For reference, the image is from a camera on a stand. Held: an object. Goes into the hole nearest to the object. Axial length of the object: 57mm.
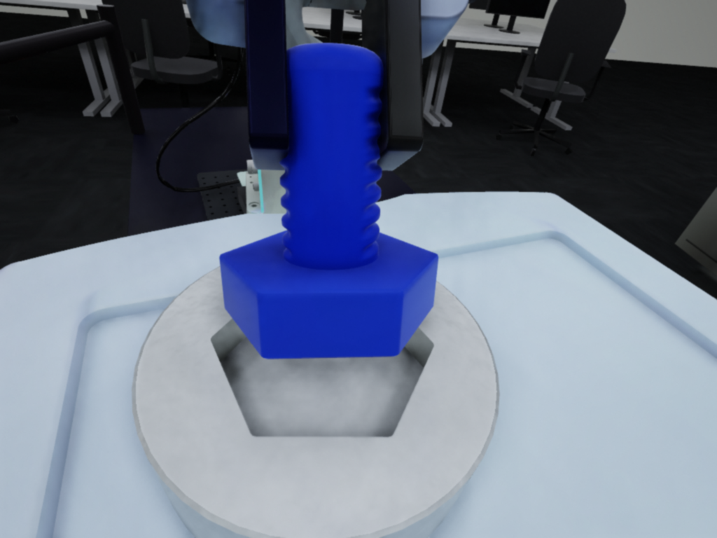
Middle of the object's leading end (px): [331, 307]
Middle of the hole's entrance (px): [325, 341]
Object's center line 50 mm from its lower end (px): [330, 87]
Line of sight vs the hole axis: 40 degrees
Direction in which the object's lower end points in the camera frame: [-0.02, 0.94, 0.35]
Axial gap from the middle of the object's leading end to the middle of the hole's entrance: 9.5 mm
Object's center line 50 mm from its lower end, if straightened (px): [346, 96]
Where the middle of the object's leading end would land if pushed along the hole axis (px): [329, 333]
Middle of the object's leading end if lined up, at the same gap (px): [327, 315]

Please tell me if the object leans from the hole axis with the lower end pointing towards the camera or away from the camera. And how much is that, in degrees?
Towards, 18 degrees

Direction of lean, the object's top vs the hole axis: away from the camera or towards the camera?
Away

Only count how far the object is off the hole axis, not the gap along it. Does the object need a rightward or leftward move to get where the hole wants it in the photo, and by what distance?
Leftward, 0.8 mm

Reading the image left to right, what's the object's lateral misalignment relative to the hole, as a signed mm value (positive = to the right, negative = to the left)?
+0.8 mm

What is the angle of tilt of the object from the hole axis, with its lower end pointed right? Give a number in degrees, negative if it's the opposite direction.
4

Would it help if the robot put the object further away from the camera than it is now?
No
